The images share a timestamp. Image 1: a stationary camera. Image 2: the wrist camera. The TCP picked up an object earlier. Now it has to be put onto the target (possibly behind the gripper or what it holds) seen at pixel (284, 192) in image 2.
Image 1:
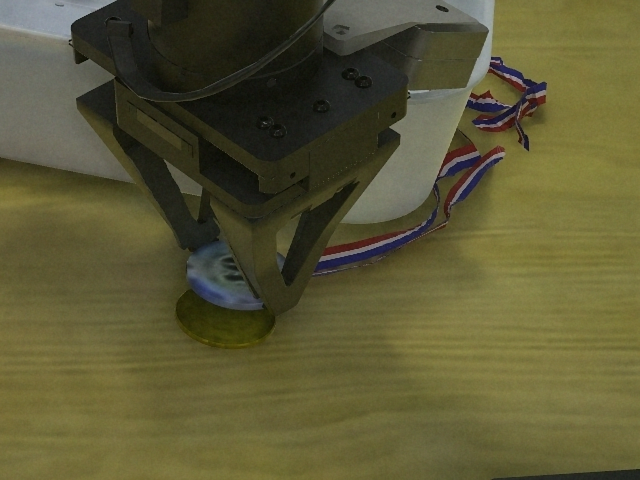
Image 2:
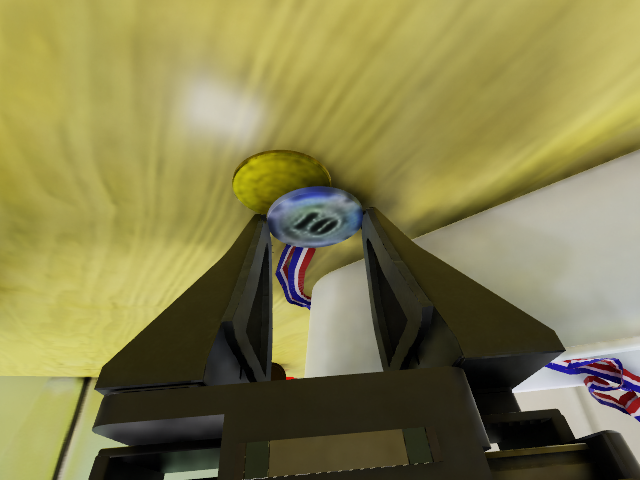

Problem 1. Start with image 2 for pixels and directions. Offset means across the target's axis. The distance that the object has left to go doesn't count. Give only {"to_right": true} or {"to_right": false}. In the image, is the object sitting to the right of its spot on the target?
{"to_right": true}

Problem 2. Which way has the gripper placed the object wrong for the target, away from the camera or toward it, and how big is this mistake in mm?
Away from the camera, 15.5 mm.
